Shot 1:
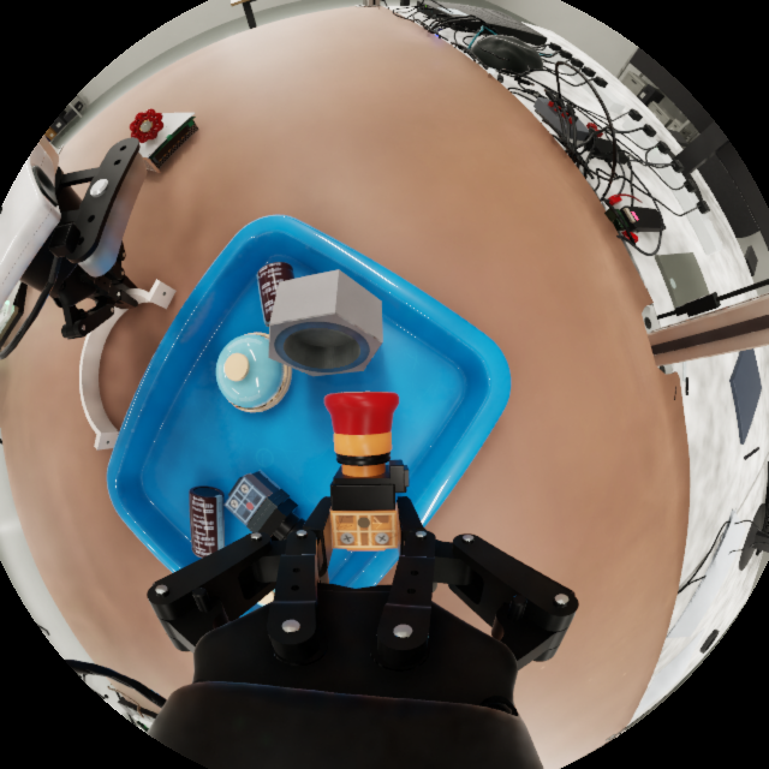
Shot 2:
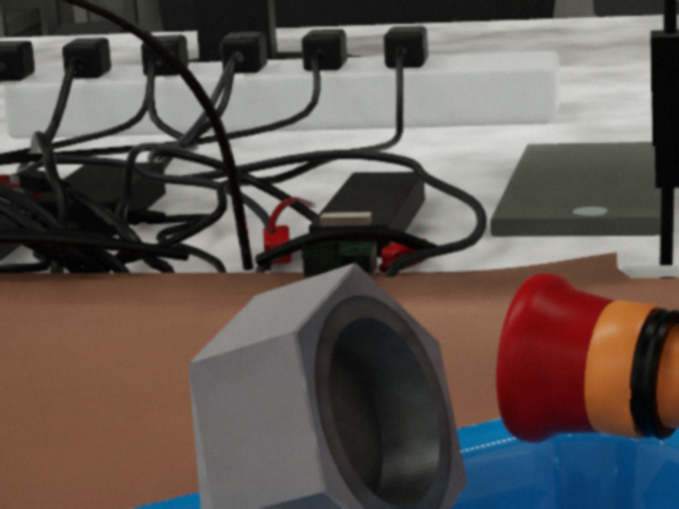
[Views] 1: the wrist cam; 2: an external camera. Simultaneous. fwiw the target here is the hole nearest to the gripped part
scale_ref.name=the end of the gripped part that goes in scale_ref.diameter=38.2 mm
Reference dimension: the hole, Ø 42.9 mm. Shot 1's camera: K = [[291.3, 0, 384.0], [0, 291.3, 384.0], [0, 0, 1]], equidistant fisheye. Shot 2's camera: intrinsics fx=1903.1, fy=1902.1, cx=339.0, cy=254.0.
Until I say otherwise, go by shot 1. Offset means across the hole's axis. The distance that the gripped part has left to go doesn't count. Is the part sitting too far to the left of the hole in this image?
No
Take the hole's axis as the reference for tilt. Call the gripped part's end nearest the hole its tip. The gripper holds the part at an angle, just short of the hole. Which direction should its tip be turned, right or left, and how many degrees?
Right, 3 degrees
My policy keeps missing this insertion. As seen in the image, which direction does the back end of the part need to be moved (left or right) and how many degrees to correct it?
Left, 3 degrees
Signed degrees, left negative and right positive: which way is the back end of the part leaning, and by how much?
+3°
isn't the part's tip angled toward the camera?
yes
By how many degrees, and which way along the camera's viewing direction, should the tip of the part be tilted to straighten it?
22° away from the camera
